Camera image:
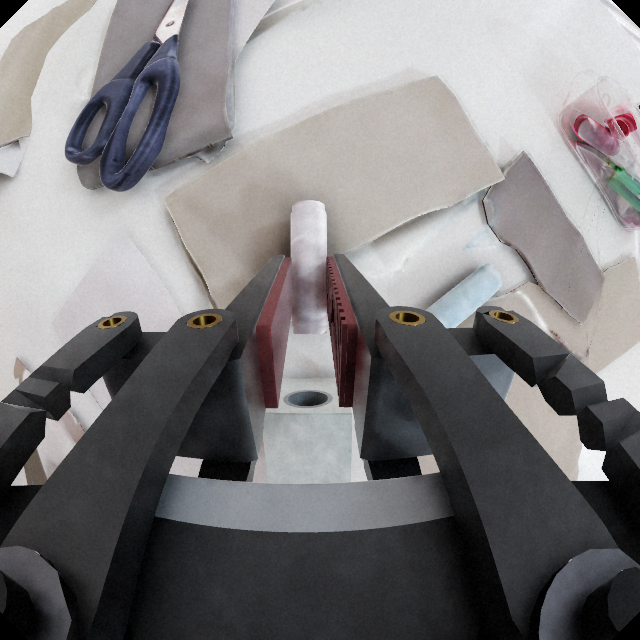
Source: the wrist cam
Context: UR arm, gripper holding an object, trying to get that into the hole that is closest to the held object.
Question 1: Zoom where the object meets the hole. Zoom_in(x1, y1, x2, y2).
zoom_in(200, 180, 480, 460)
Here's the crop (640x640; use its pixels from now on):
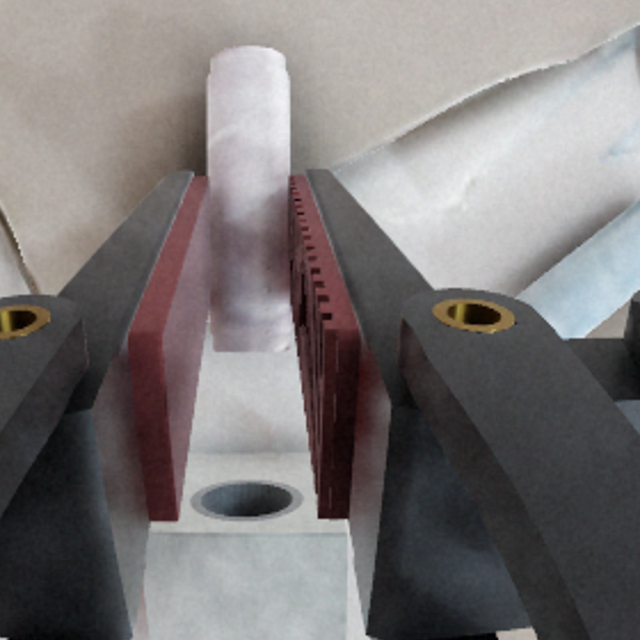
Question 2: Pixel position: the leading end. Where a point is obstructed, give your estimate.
(251, 350)
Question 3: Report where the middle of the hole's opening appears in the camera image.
(246, 499)
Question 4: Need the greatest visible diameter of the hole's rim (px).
92
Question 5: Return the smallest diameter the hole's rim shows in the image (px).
34
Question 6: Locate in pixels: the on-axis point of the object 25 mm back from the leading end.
(249, 212)
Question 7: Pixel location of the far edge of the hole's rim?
(246, 483)
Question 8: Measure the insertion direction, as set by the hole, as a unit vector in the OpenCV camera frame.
[0.02, 0.99, 0.12]
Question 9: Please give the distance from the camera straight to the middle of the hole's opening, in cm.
12.6 cm
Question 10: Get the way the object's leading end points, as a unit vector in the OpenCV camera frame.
[0.01, 1.00, 0.03]
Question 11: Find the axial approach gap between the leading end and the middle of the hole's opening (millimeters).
26.7
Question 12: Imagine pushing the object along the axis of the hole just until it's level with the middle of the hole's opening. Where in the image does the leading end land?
(255, 488)
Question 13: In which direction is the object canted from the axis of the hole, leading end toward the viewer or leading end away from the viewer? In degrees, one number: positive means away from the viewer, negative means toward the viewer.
-5
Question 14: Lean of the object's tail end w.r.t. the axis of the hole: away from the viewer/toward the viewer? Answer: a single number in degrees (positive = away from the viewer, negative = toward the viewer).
5
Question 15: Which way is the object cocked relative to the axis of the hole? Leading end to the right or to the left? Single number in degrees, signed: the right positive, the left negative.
-1
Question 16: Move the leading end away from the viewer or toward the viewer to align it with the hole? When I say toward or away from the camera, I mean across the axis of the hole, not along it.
toward
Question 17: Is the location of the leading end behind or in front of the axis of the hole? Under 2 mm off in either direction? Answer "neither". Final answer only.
behind
